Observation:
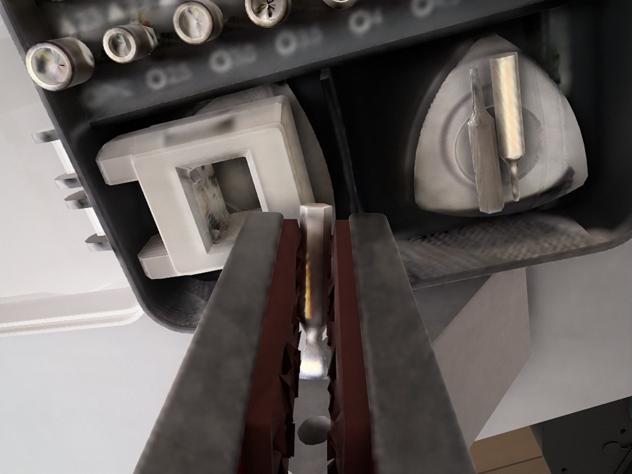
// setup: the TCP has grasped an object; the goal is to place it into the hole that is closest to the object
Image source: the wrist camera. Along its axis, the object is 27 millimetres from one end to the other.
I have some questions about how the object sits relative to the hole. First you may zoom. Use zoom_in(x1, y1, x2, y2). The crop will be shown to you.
zoom_in(120, 84, 510, 474)
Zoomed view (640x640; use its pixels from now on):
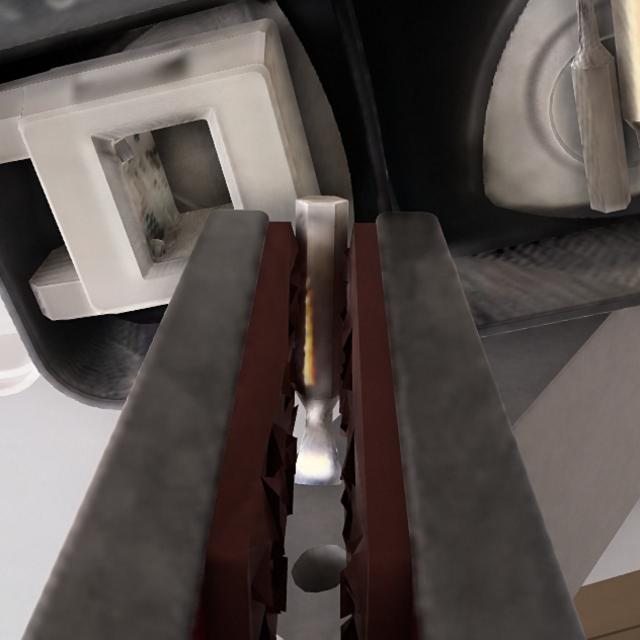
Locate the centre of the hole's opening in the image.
(321, 567)
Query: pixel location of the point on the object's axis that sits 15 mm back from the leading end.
(320, 333)
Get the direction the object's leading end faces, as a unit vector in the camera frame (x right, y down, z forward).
[-0.02, 0.97, 0.24]
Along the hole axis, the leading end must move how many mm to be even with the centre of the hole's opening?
12.9 mm
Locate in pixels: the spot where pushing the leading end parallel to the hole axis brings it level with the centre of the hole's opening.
(348, 579)
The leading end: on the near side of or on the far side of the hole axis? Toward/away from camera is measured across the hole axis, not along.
Near side
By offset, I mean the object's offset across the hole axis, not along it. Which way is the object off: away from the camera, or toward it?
toward
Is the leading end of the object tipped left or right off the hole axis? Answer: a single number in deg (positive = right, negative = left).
-17
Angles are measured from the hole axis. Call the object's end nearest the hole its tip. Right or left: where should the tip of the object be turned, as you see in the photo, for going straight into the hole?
right
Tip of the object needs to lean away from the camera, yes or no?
Yes
